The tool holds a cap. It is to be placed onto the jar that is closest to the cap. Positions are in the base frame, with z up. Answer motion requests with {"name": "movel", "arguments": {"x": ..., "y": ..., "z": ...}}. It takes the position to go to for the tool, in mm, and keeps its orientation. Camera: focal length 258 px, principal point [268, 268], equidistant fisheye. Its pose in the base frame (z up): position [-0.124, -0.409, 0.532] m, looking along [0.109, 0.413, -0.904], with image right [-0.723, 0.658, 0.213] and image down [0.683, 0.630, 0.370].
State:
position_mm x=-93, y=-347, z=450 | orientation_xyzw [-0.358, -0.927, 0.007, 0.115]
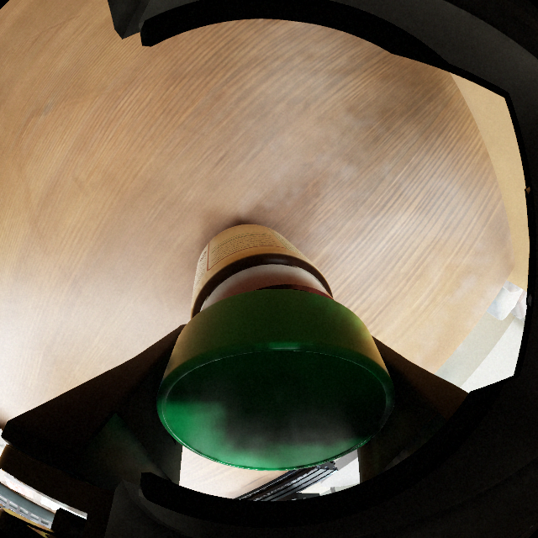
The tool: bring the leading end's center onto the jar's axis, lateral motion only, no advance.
{"name": "movel", "arguments": {"x": -95, "y": -342, "z": 450}}
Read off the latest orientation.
[-0.358, -0.927, 0.007, 0.115]
